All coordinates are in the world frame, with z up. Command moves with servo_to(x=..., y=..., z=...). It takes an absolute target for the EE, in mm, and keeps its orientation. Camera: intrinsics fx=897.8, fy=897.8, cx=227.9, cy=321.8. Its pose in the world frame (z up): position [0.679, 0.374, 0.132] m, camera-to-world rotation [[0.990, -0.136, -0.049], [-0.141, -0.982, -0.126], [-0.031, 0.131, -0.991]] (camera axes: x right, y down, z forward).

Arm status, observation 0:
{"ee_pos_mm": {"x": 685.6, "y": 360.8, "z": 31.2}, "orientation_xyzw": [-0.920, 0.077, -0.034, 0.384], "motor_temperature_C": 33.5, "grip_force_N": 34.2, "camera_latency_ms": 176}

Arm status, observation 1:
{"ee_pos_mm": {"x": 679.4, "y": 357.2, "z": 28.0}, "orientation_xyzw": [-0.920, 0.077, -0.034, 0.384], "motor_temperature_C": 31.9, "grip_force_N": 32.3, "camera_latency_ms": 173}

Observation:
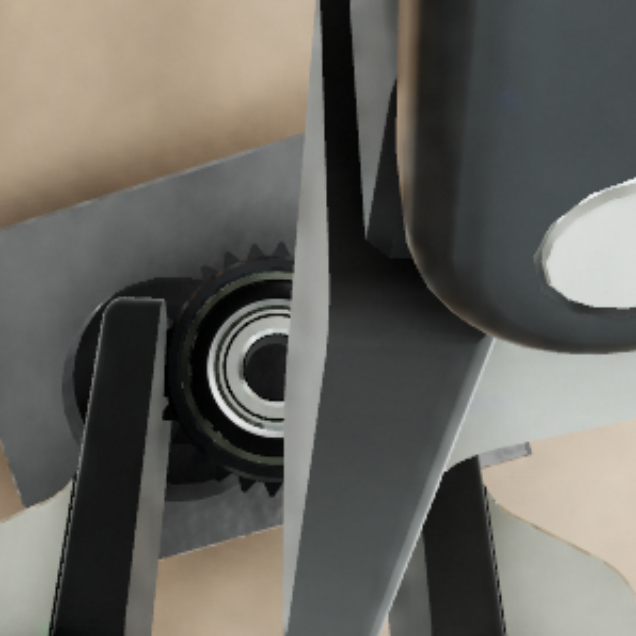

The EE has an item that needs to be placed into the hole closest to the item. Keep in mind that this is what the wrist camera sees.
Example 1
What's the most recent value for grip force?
32.3 N
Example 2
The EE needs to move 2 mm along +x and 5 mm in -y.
servo_to(x=681.4, y=352.2, z=28.0)
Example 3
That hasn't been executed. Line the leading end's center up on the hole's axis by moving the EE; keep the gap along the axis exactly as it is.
servo_to(x=666.2, y=355.7, z=28.0)
